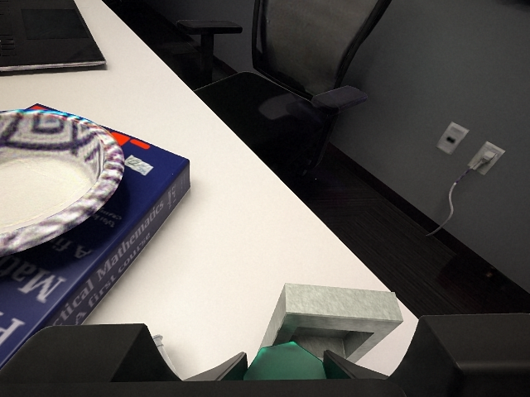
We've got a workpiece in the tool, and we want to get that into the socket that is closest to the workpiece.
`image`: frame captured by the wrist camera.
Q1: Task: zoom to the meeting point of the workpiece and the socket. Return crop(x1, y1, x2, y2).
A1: crop(140, 127, 410, 397)
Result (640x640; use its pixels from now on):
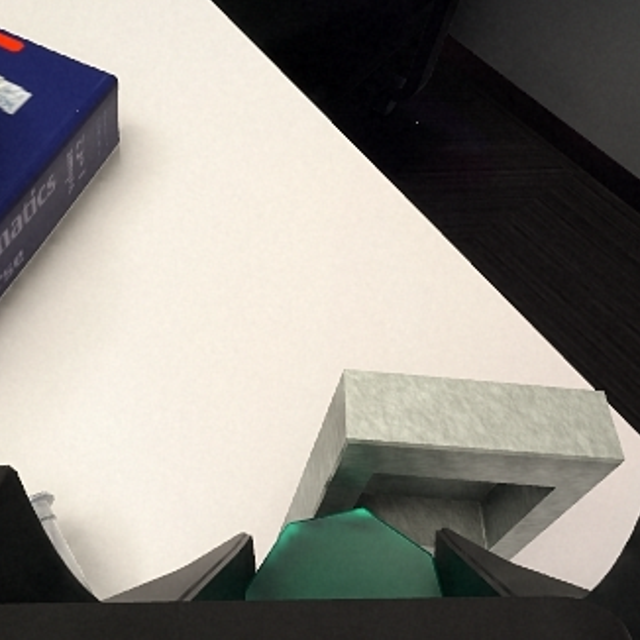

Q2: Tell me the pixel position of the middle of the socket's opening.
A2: [436, 515]

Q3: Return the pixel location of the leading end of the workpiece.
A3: [331, 537]

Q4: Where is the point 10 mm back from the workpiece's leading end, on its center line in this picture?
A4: [340, 588]

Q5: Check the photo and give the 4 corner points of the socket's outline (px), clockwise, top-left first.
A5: [372, 472], [557, 486], [489, 550], [334, 540]

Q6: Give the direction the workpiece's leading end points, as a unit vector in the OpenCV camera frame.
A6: [-0.17, -0.75, 0.64]

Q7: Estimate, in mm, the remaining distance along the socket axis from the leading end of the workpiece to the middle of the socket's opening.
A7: 4.1 mm

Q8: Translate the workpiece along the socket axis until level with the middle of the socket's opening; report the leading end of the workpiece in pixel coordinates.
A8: [330, 518]

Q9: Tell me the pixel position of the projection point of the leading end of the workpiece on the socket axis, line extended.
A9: [439, 535]

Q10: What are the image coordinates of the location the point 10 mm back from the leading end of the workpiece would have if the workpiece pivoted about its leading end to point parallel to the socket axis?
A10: [332, 588]

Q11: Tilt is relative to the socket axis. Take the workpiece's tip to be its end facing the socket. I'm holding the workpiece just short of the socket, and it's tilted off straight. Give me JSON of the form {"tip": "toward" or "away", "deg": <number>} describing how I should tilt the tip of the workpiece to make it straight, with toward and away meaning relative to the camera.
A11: {"tip": "away", "deg": 6}

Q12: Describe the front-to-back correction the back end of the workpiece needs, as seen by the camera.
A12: Leaning toward the camera

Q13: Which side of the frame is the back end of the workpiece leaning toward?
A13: Right

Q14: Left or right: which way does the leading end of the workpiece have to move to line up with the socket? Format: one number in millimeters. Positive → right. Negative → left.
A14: 23.7

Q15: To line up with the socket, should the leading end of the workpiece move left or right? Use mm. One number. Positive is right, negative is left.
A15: 23.7

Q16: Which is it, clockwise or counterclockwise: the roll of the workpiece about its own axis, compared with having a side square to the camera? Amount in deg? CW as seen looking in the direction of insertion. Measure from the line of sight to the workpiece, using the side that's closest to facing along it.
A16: Counterclockwise, 1°

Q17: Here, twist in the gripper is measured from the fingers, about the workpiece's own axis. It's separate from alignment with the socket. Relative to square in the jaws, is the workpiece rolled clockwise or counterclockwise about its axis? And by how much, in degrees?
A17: Counterclockwise, 2°

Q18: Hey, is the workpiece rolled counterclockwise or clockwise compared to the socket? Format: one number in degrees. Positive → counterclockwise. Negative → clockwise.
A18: 14

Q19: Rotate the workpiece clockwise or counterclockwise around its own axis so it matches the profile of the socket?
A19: Clockwise
